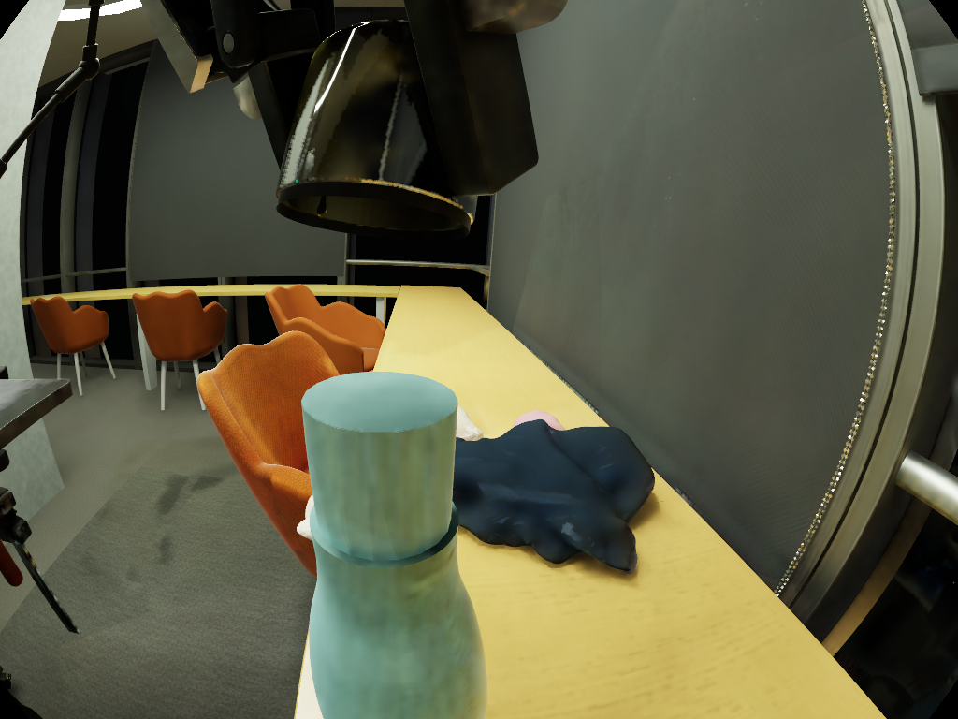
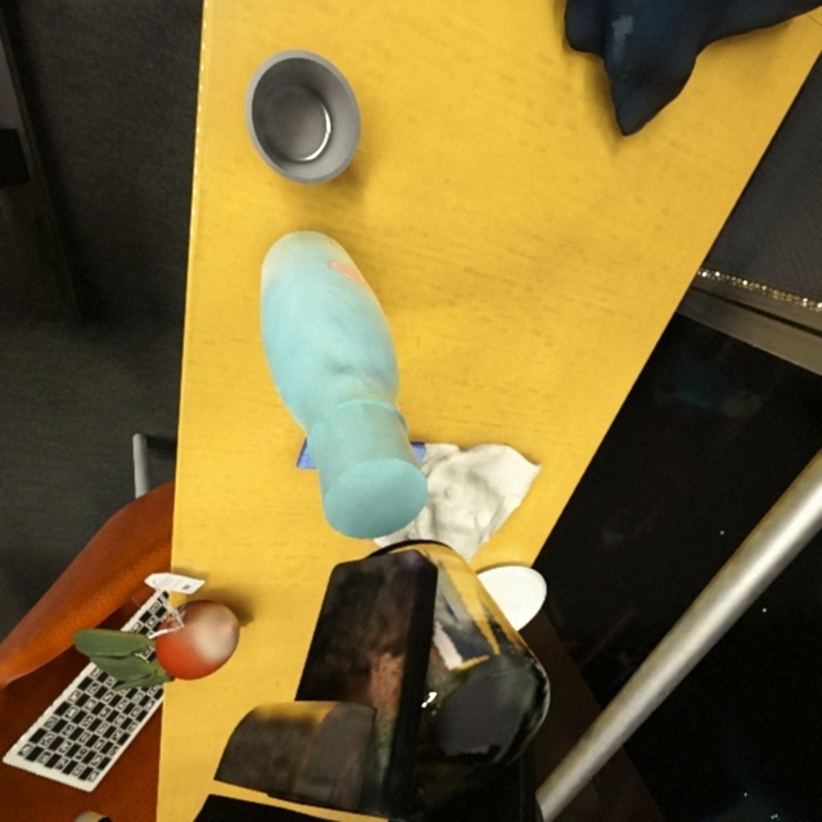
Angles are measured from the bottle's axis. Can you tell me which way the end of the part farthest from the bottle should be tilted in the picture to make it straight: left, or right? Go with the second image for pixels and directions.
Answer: Left
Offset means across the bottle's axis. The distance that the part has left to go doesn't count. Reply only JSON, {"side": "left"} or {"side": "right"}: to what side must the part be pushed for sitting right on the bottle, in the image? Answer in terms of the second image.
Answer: {"side": "right"}
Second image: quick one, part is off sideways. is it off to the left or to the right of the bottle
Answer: to the left
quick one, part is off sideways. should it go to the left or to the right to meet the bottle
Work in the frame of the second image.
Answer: to the right
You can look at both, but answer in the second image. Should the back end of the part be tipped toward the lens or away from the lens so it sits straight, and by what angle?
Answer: Away from the lens, 4°
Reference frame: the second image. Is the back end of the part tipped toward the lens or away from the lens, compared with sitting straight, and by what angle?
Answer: Toward the lens, 4°
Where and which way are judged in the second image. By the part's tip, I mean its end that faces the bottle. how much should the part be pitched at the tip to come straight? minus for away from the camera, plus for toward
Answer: +4°
